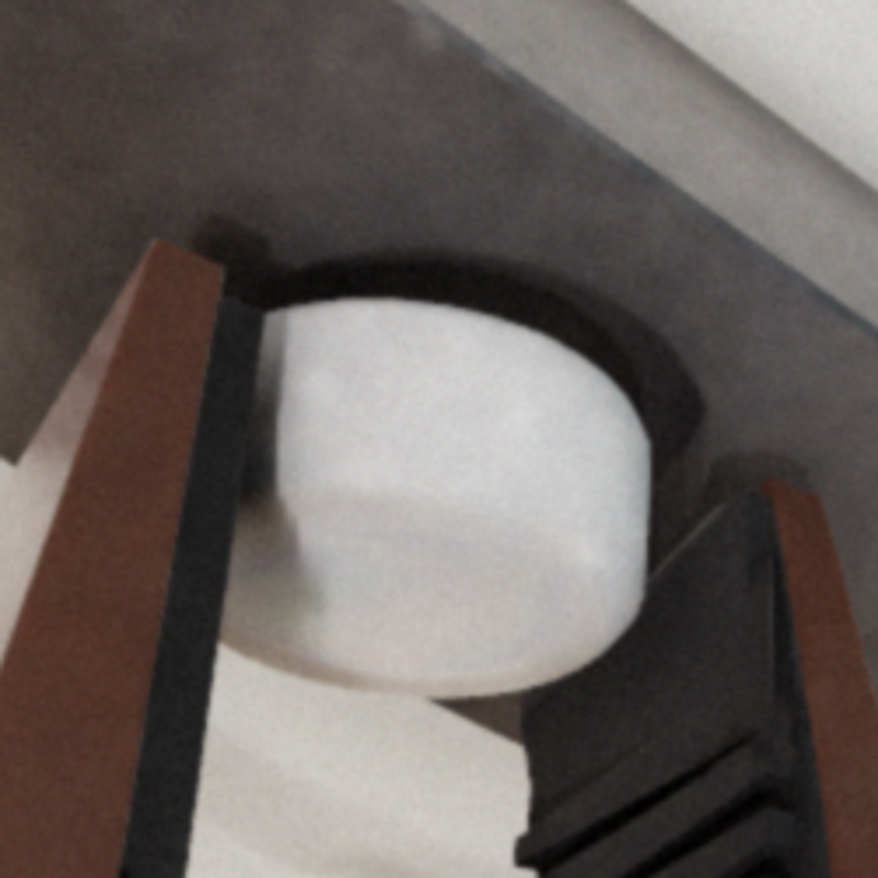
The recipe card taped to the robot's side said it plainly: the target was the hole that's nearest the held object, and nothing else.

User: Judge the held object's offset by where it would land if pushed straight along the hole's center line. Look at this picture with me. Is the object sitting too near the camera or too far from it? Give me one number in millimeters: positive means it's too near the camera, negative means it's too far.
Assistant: +4.3 mm
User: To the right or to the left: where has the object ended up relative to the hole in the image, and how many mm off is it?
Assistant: To the left, 2.5 mm
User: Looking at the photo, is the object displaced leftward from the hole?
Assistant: Yes
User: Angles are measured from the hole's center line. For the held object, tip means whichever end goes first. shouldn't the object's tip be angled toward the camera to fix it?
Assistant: no
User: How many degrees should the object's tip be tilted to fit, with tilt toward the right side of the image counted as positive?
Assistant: 2°
